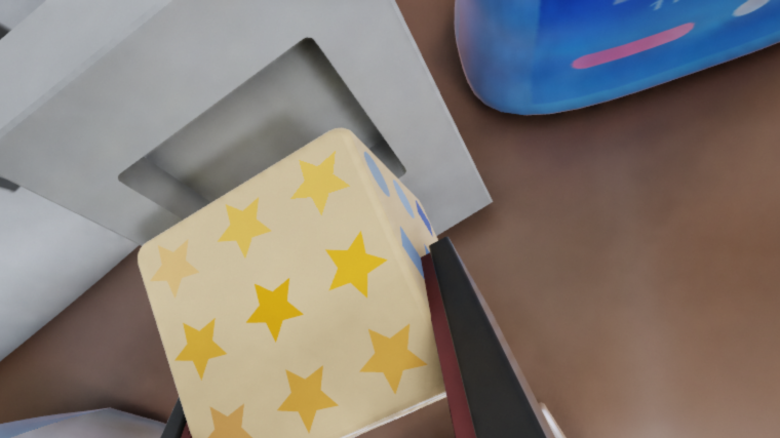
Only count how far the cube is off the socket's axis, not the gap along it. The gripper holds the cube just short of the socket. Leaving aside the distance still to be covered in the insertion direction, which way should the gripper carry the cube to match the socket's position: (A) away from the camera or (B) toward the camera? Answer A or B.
B

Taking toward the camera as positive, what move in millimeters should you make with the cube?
1 mm

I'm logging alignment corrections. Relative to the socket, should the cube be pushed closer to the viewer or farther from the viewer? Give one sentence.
It should be pushed closer to the viewer.

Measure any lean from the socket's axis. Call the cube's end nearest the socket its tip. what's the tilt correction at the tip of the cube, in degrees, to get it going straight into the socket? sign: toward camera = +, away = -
-14°

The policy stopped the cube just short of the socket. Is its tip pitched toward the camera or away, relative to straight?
Its tip is pitched toward the camera.
